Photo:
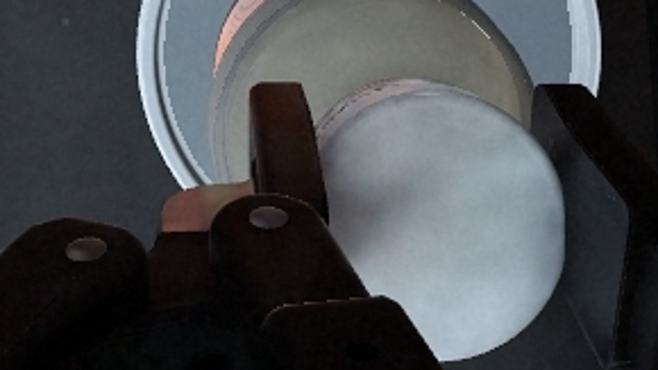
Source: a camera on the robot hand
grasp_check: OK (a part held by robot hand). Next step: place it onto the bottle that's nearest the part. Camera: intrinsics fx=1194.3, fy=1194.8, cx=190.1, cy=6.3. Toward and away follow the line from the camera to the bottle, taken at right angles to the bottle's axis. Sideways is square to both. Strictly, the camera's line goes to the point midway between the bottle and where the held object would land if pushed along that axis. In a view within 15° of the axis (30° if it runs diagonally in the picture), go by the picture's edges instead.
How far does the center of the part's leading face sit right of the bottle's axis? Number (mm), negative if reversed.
0.0

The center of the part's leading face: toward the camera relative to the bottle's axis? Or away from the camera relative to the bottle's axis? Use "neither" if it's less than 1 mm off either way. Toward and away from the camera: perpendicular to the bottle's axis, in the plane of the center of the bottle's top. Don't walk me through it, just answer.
Toward

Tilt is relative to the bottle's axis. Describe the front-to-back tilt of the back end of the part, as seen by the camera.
Leaning toward the camera

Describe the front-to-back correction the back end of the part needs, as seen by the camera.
Leaning away from the camera

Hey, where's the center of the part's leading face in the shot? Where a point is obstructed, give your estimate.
(423, 213)

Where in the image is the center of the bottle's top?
(416, 200)

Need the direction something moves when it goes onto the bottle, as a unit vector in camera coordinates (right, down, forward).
[0.04, -0.10, 0.99]

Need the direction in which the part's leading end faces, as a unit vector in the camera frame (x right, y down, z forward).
[0.05, -0.03, 1.00]

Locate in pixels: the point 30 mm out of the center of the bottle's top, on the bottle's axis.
(452, 264)

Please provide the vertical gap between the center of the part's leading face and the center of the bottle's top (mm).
15.1 mm

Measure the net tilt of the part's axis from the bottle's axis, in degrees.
4°
